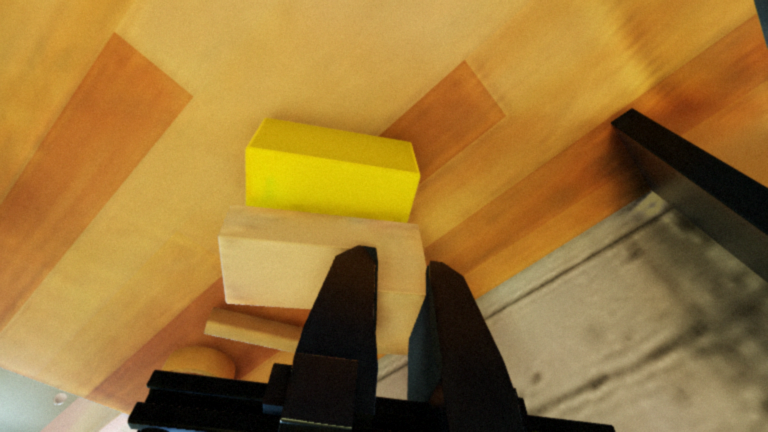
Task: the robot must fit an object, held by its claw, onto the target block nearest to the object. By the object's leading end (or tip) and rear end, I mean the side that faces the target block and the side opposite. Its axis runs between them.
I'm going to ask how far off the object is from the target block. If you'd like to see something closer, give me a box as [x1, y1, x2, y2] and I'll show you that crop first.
[180, 72, 540, 432]
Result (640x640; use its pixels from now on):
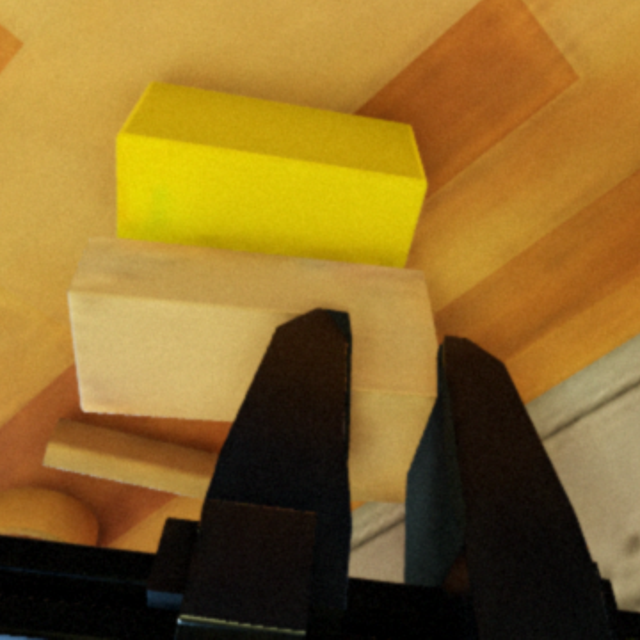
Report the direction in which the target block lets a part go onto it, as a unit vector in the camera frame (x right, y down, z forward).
[-0.05, -0.56, 0.83]
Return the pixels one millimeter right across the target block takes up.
5.0
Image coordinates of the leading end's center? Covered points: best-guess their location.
(257, 311)
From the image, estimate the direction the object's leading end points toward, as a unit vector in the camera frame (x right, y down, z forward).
[-0.05, -0.63, 0.78]
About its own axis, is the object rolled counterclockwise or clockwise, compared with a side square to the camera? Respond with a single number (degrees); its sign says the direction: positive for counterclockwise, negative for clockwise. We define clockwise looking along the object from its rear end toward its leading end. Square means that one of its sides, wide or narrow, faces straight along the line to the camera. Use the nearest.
-1
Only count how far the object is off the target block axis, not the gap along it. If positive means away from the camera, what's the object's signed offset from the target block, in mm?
+8 mm
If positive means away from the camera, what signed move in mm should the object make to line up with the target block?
-8 mm
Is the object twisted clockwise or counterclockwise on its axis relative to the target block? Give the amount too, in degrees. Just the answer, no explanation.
1° counterclockwise
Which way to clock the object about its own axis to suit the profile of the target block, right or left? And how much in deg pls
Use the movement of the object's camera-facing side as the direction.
1° right
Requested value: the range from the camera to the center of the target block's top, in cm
13.6 cm
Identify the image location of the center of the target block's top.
(268, 223)
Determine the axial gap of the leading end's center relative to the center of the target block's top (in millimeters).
18
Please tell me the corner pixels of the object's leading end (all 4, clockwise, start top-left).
(90, 233), (424, 269), (391, 375), (101, 351)
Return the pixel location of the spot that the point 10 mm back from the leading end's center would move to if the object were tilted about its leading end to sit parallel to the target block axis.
(252, 348)
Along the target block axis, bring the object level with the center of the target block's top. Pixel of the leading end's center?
(264, 256)
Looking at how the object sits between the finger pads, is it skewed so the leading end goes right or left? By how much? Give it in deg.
5° left
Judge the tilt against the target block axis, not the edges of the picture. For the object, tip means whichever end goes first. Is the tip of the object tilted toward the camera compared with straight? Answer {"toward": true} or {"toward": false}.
{"toward": true}
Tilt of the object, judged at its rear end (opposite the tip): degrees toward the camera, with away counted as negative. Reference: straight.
-5°
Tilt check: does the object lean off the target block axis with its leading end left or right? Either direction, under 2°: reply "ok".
ok
